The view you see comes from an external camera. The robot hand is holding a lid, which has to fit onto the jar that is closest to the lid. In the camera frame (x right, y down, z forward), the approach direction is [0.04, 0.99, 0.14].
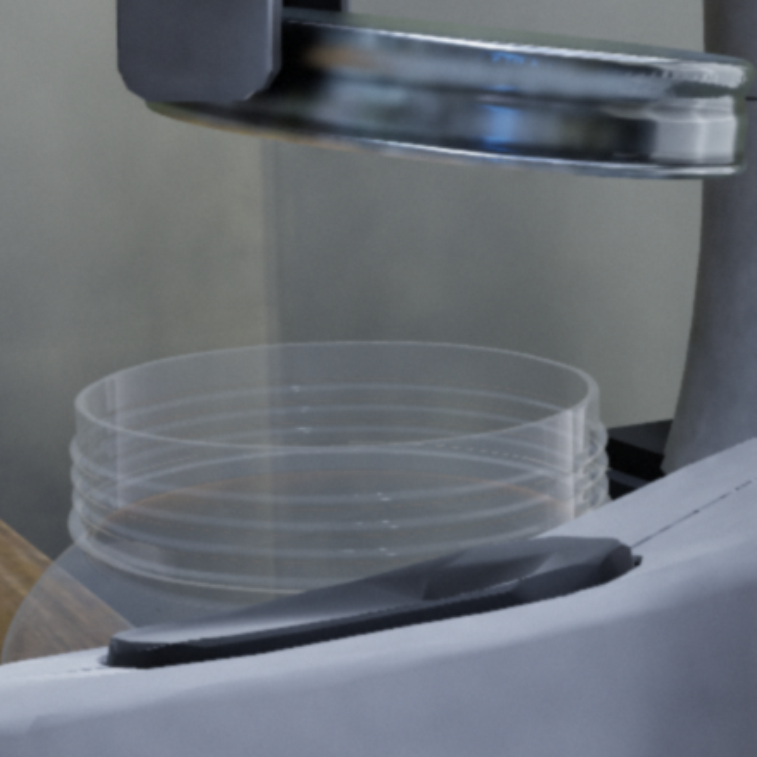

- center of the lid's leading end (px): (440, 135)
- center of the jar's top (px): (334, 387)
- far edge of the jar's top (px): (339, 340)
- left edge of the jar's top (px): (75, 392)
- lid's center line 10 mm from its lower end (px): (448, 65)
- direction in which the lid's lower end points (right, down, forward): [-0.10, 0.98, 0.16]
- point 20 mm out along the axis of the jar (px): (330, 252)
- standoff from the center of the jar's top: 37 mm
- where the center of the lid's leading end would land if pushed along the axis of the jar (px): (445, 391)
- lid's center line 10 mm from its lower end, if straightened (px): (438, 64)

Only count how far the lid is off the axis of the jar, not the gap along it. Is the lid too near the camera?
Yes

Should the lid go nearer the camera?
No

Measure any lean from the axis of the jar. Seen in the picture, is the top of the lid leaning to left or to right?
right

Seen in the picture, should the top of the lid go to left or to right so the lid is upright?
left

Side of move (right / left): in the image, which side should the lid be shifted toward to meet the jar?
Left

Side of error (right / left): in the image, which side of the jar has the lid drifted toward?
Right
